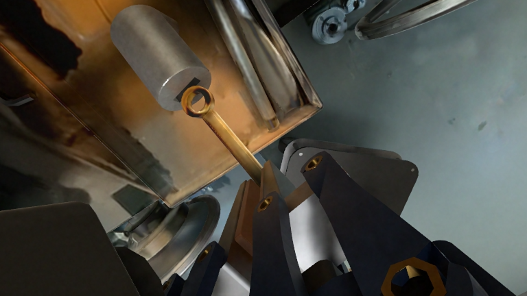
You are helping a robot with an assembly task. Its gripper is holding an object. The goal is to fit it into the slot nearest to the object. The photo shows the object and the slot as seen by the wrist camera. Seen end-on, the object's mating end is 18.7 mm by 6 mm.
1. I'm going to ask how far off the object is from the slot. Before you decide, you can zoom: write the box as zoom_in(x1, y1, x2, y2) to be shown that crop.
zoom_in(180, 60, 310, 190)
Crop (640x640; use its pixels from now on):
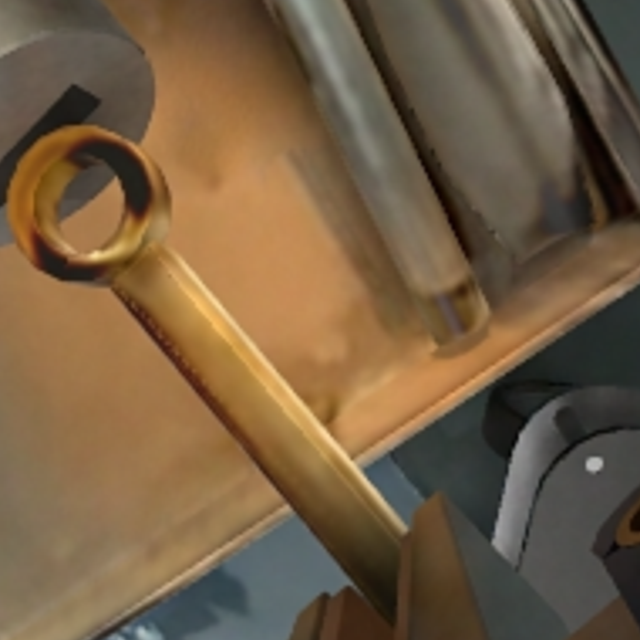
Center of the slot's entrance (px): (35, 148)
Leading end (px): (43, 152)
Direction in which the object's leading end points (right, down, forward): [-0.65, -0.75, 0.12]
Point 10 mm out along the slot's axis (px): (81, 206)
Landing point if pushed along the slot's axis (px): (38, 146)
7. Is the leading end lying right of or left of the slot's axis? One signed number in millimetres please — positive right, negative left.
+0.5
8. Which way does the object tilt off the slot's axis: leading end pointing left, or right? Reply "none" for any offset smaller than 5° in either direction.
none
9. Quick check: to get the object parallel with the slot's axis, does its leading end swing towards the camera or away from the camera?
Away
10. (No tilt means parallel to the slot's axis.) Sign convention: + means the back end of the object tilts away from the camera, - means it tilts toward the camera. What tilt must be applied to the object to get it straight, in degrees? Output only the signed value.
-5
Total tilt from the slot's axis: 5°
